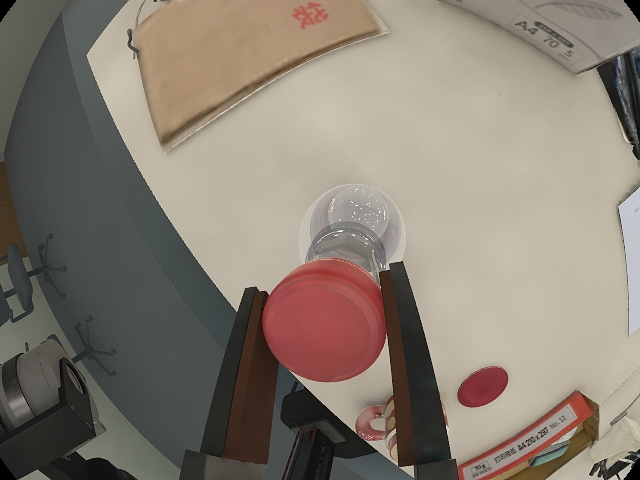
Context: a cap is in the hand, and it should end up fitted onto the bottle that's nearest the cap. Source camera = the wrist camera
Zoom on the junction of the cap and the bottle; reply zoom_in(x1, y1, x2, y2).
zoom_in(220, 200, 430, 410)
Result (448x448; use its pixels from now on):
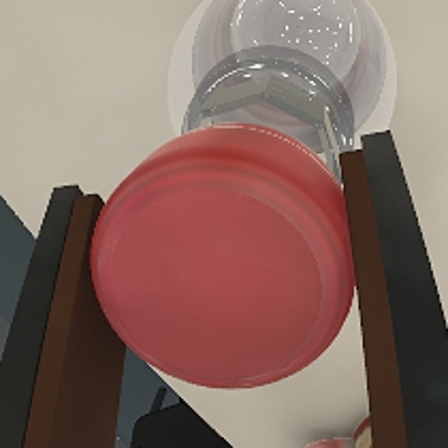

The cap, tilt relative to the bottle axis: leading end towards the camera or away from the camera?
away

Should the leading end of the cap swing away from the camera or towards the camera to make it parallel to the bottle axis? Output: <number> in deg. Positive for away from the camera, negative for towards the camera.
-5

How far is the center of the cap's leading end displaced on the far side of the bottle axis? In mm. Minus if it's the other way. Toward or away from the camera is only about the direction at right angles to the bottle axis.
4.1

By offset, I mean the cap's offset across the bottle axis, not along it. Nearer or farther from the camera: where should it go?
nearer

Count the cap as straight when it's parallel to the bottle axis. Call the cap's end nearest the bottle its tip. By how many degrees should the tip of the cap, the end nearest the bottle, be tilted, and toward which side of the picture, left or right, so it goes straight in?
2° to the left

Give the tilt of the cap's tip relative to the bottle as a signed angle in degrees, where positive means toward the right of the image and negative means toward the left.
+2°
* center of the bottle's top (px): (257, 175)
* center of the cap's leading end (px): (237, 232)
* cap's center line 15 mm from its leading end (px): (217, 278)
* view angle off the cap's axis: 23°
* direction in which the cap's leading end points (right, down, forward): [0.19, -0.12, 0.97]
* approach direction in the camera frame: [0.18, -0.21, 0.96]
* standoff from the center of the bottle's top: 12.5 mm
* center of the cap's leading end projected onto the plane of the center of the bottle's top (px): (248, 197)
